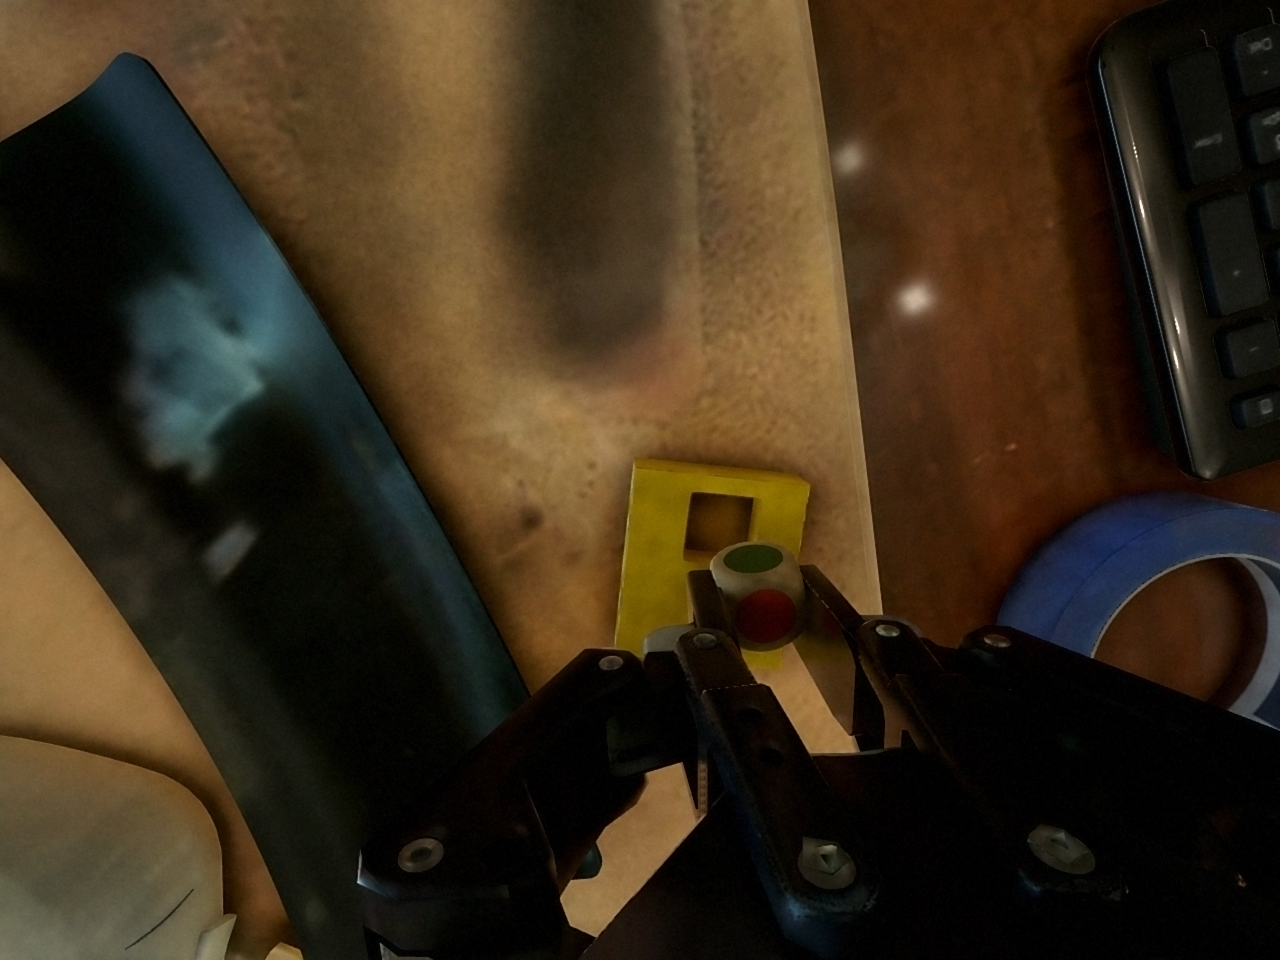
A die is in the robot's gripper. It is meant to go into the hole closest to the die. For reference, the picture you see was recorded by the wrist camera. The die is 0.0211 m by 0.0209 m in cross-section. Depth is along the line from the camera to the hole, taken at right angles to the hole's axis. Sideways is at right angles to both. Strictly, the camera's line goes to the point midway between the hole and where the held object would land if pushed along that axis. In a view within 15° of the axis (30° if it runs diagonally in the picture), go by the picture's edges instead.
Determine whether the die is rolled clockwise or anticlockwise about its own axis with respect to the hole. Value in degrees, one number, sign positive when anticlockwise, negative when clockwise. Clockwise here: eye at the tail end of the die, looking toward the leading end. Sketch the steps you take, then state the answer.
Across its leading end, its midline runs from (710, 580) to (785, 569)
Matched to the hole, that would run from (710, 571) to (785, 578)
So it's rolled about 15° anticlockwise
Answer: 15
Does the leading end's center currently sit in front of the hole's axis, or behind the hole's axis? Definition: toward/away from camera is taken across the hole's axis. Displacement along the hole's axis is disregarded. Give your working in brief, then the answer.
Leading end at (748, 575), hole at (722, 530)
Gap along the axis ≈ 22.6 mm
Pushed straight in, it lands at (734, 549)
Its miss has a component of 23.3 px away from the viewer
Scale that way ≈ 3.11 px/mm
Offset = 23.3 / 3.11 = 7.5 mm
Answer: Behind
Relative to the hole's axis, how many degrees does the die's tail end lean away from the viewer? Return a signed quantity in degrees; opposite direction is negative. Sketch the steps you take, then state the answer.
If it were straight, the die would be seen about 22° from end-on
It's seen about 30° from end-on
Its tail end leans 30 - 22 = 8° away from the viewer, so its leading end points toward the viewer
Answer: 8
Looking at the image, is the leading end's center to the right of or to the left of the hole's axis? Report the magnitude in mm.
0.4 mm right
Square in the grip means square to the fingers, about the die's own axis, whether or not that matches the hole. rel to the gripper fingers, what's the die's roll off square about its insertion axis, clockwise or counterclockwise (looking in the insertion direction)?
counterclockwise
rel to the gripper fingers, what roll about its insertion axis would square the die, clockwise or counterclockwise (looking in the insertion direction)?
clockwise
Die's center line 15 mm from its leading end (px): (759, 603)
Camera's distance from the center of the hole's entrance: 19.6 cm
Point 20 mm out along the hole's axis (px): (732, 549)
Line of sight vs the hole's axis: 18 deg
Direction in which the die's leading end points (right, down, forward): [-0.03, -0.33, 0.94]
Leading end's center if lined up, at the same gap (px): (734, 552)
